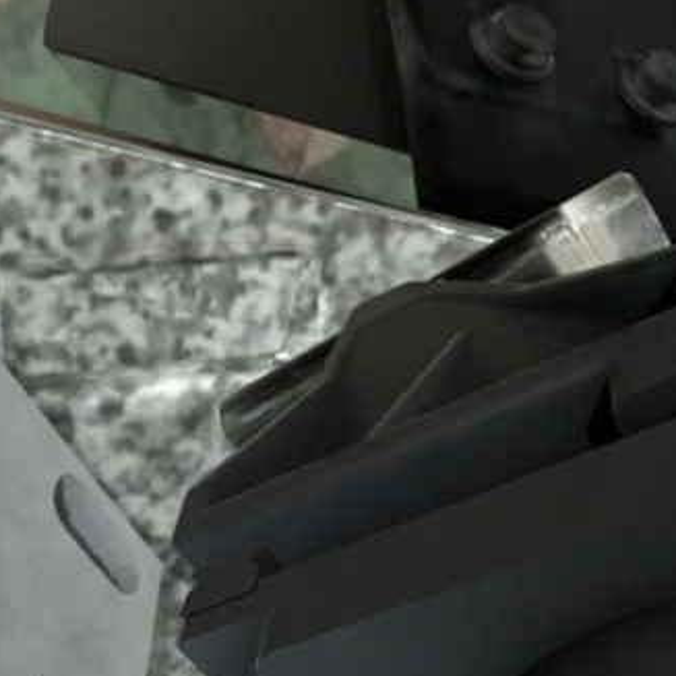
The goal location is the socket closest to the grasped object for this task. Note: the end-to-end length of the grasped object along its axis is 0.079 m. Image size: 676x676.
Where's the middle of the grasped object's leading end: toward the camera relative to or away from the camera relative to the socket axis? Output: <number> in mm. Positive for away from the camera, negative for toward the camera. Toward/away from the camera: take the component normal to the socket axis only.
-2.5
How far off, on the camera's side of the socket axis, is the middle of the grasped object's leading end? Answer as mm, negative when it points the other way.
2.5
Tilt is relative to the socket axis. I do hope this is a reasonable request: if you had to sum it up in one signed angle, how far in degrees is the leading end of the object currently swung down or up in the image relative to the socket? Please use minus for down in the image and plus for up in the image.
-5°
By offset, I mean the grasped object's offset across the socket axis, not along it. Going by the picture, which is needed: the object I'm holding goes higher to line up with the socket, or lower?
lower
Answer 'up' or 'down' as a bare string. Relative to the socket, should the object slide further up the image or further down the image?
down
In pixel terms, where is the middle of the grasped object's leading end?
[252, 455]
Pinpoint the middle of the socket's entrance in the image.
[98, 535]
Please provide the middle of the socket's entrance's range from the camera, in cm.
23.1 cm
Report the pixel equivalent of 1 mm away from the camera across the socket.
2.4
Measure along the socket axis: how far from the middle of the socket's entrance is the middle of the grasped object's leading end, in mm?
34.9 mm
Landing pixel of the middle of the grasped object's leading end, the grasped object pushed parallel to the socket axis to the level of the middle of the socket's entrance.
[89, 529]
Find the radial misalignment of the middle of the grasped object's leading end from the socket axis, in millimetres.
2.9
